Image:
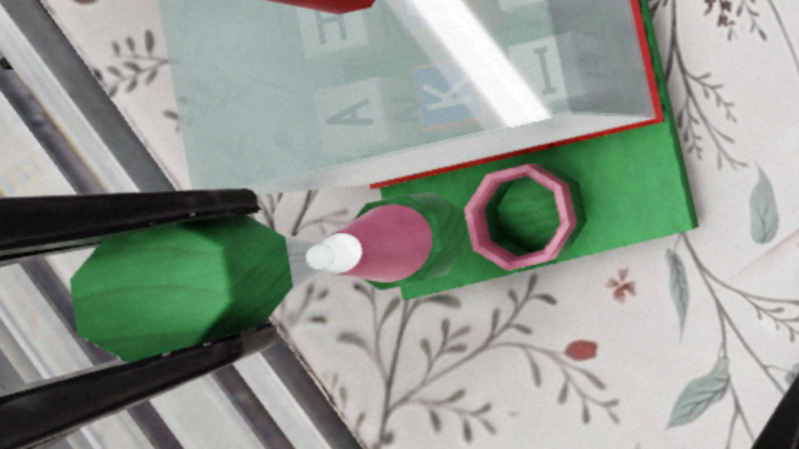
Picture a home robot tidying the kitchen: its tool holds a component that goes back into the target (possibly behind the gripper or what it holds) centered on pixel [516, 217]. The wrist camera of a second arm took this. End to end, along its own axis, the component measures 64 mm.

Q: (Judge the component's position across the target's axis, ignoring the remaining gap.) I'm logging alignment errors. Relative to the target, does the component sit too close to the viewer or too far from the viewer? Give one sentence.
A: It sits too far from the viewer.

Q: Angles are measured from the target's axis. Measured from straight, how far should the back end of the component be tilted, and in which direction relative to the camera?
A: 8°, away from the camera
